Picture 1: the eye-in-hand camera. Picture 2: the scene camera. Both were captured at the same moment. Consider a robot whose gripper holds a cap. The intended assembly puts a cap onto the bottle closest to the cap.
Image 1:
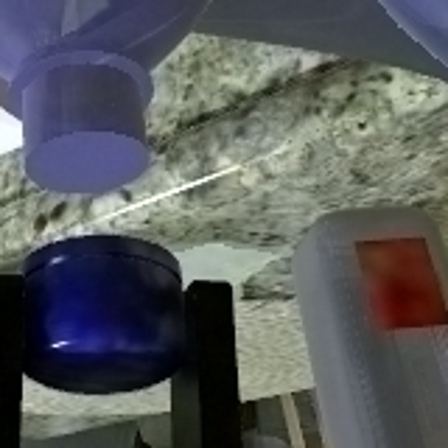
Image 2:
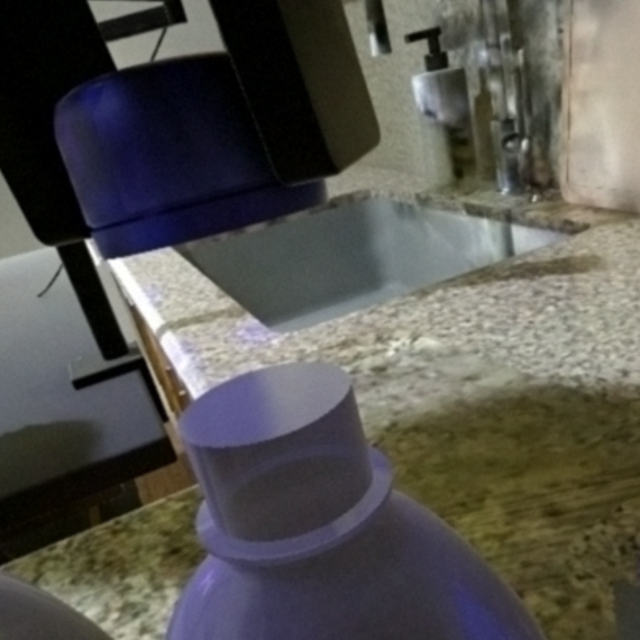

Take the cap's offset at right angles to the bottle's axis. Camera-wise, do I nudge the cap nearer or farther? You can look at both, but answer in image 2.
nearer
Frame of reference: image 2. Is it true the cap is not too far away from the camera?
No
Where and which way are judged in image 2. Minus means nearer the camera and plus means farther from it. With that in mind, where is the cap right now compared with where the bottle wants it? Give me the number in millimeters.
+2 mm
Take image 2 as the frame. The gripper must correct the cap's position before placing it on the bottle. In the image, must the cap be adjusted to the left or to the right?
To the left
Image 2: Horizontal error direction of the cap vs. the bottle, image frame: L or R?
R
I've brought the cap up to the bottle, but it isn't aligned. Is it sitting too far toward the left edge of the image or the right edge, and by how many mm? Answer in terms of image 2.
The right edge, 1 mm
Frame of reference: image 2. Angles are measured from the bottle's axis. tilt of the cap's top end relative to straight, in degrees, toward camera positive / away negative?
-8°
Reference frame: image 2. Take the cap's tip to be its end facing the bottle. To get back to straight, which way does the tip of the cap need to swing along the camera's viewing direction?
Away from the camera
